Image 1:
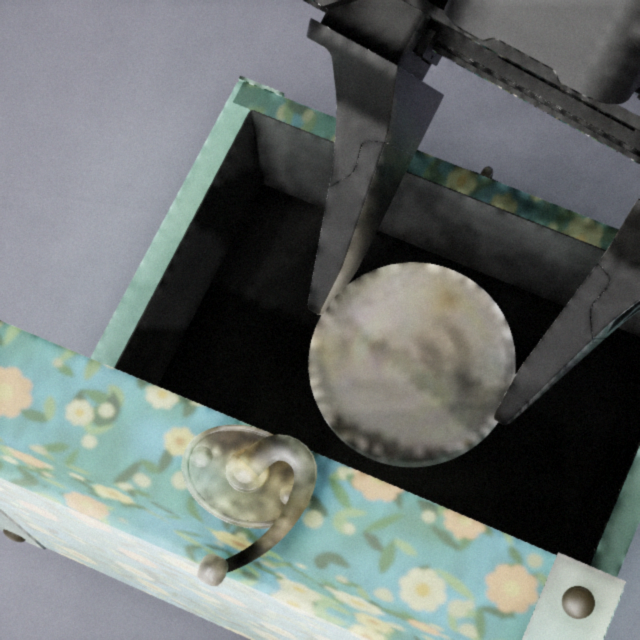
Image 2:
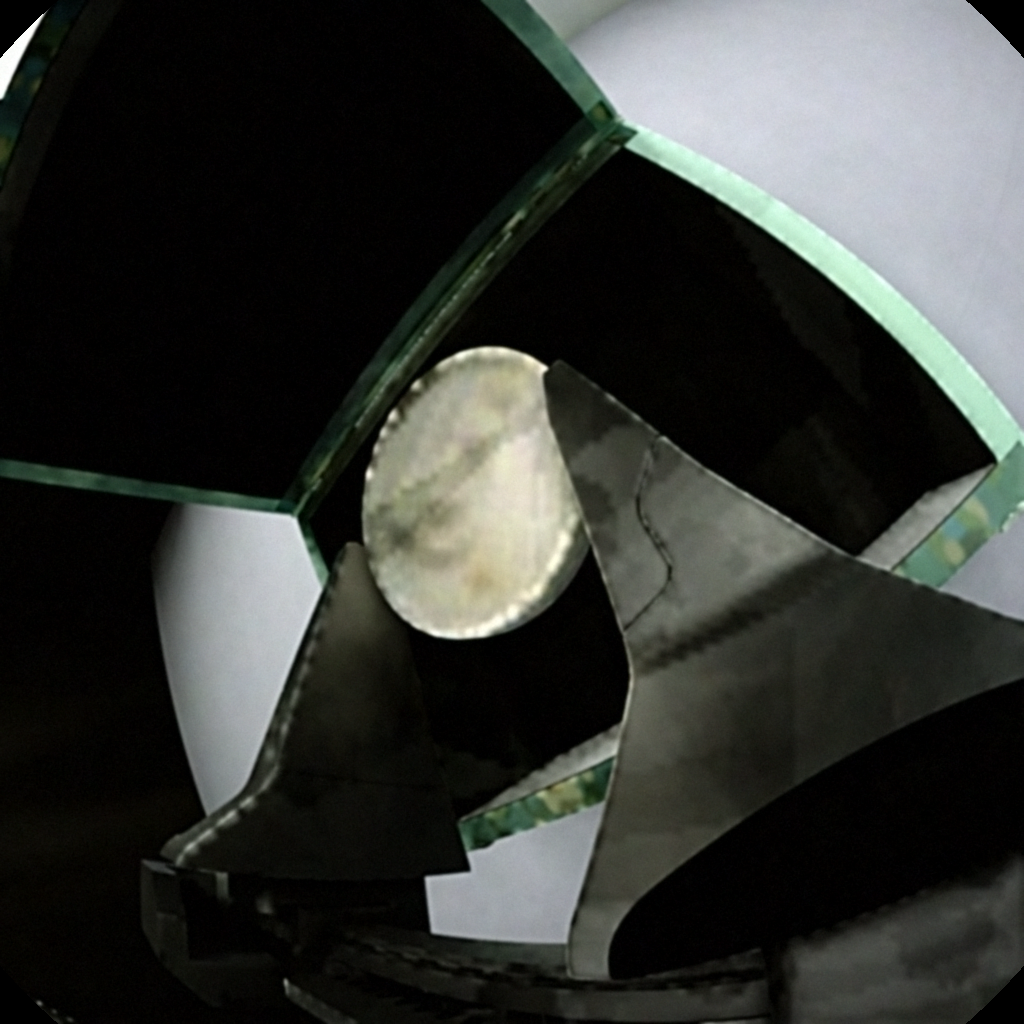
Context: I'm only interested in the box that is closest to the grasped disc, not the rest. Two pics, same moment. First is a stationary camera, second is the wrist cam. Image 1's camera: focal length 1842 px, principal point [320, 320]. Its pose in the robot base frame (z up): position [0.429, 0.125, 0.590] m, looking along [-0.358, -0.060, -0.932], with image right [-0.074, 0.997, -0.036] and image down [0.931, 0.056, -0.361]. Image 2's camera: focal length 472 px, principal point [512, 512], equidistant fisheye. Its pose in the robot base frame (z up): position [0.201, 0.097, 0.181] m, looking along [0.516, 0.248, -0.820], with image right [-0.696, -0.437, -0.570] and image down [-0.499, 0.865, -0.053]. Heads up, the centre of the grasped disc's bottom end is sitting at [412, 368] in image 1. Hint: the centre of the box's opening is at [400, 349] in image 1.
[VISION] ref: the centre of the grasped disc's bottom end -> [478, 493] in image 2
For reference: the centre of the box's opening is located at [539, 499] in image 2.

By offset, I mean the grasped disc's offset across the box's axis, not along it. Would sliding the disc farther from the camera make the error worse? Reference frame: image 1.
No

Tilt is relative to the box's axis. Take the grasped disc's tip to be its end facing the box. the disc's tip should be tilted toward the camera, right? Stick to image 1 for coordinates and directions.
yes

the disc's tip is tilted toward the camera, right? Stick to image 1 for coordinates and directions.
no
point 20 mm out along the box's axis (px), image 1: [400, 324]
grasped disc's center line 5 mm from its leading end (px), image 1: [411, 363]
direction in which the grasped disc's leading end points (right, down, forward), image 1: [0.10, 0.28, 0.95]
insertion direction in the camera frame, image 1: [0.04, 0.36, 0.93]
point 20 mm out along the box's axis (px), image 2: [477, 491]
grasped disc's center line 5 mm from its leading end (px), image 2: [461, 489]
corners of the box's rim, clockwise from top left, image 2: [622, 146], [998, 461], [453, 824], [309, 521]
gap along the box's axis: 8.4 mm
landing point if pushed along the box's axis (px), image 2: [502, 497]
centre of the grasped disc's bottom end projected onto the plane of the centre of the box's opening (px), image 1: [412, 378]
